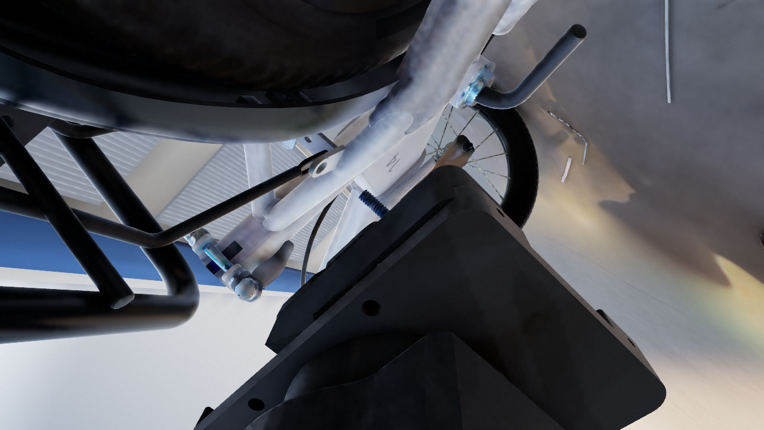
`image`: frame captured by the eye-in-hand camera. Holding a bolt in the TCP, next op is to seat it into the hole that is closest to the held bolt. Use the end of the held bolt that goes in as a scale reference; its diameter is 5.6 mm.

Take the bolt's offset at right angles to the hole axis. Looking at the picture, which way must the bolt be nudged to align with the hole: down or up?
Down
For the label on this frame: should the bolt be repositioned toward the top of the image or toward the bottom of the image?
Bottom
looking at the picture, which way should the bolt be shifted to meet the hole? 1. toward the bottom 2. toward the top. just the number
1
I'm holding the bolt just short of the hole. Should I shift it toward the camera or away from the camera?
I should shift it away from the camera.
